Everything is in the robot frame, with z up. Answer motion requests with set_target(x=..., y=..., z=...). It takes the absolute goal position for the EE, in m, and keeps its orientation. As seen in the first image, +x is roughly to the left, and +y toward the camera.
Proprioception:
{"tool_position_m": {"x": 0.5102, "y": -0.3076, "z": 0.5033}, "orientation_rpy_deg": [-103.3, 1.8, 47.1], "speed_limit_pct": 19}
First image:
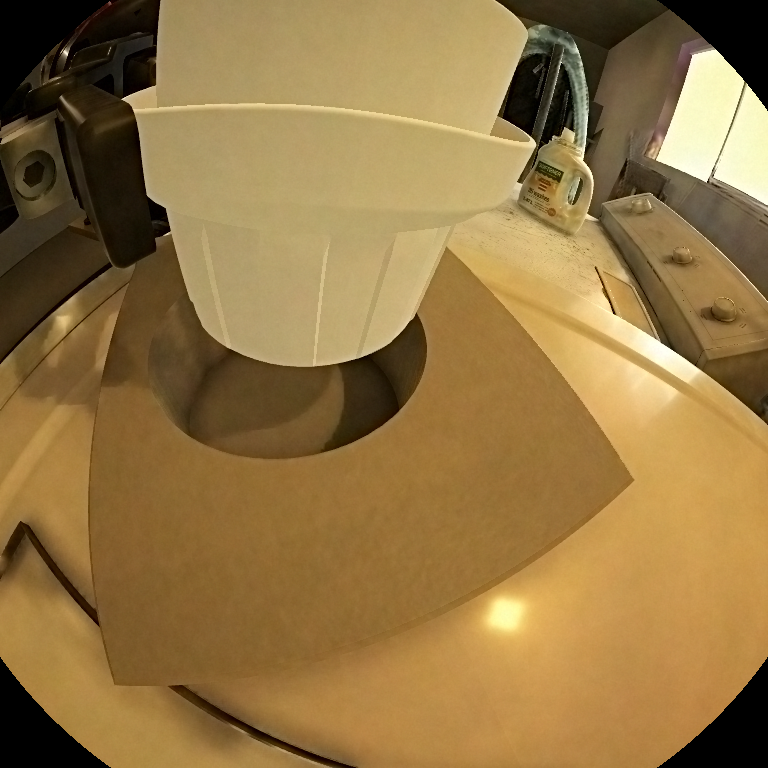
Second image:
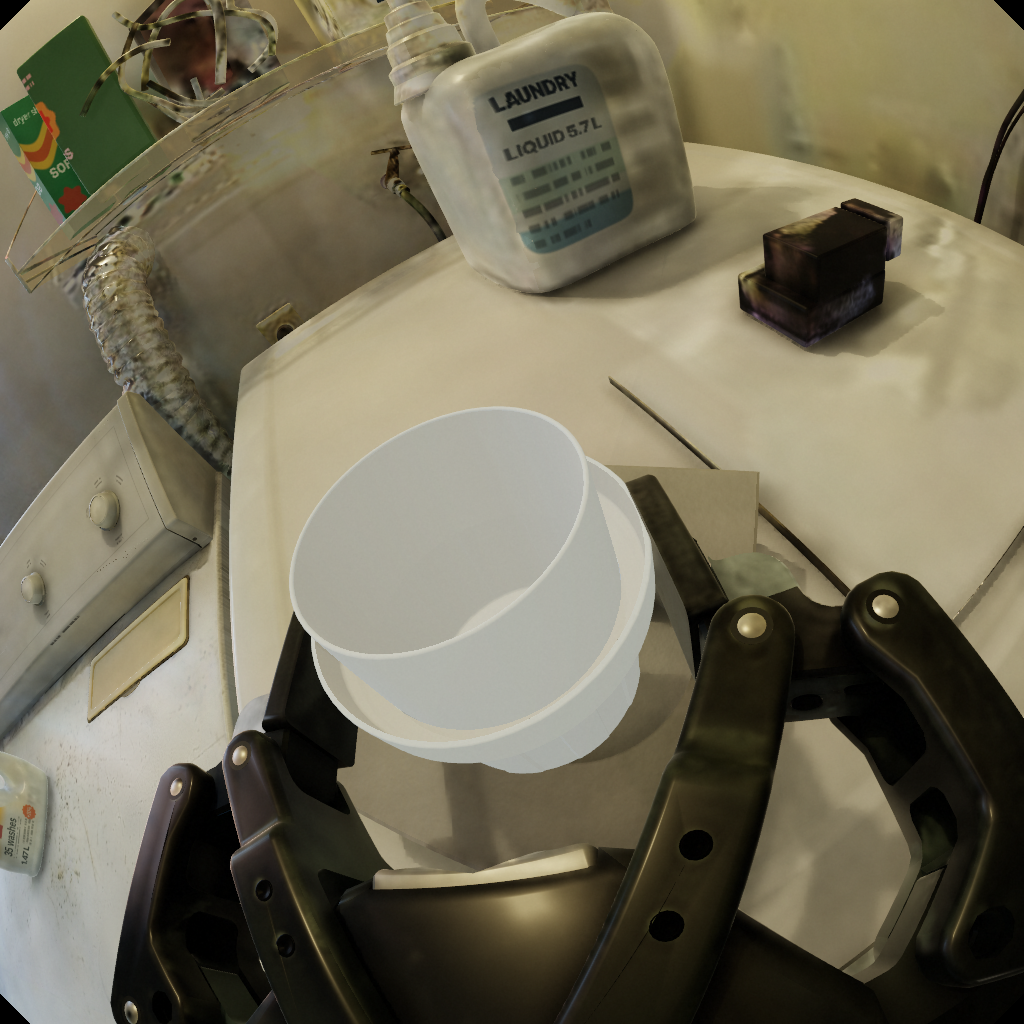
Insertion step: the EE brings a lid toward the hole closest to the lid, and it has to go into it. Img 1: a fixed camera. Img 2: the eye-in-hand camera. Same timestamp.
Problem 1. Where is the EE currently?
{"x": 0.5102, "y": -0.3076, "z": 0.5033}
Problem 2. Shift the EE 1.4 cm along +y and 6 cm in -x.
set_target(x=0.4502, y=-0.2936, z=0.5033)
